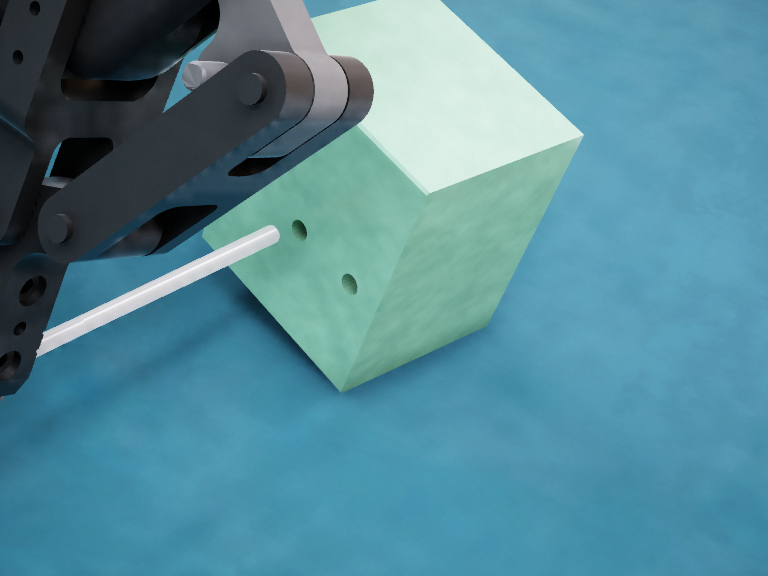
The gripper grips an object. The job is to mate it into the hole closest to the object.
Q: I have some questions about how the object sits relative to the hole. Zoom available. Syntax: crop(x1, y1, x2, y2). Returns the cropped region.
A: crop(130, 110, 340, 320)
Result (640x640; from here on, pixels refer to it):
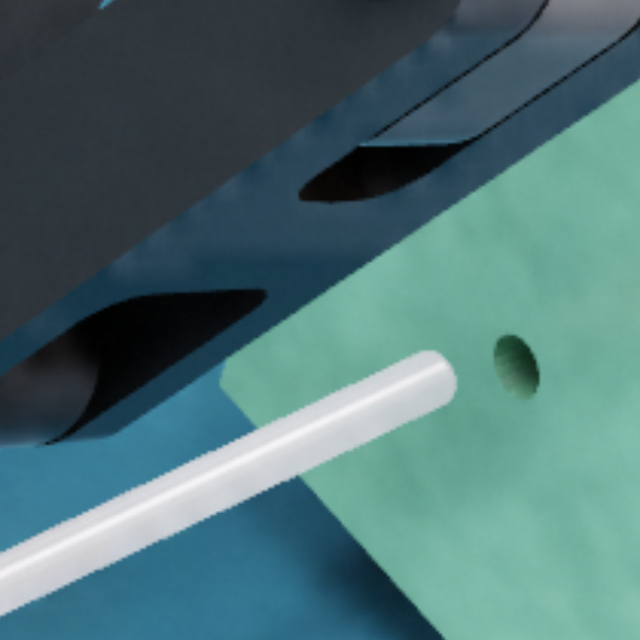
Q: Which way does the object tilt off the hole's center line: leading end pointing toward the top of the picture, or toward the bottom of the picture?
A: up
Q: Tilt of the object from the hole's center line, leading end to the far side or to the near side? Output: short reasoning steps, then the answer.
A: If it were straight, the object would be seen about 54° from end-on
It's seen about 49° from end-on
Its tail end leans 54 - 49 = 5° to the near side, so its leading end points to the far side
Final answer: far side
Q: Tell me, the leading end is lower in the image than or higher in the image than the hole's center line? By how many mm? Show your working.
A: Leading end at (439, 375), hole at (516, 367)
Gap along the axis ≈ 6.8 mm
Pushed straight in, it lands at (506, 350)
Its miss has a component of 19.1 px toward the top of the picture
Scale that way ≈ 12.94 px/mm
Offset = 19.1 / 12.94 = 1.5 mm
Final answer: higher, 1.5 mm
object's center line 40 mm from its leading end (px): (53, 558)
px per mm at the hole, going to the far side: 7.7
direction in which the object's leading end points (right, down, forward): [0.64, -0.35, 0.68]
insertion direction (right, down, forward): [0.72, -0.30, 0.62]
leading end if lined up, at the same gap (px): (449, 392)
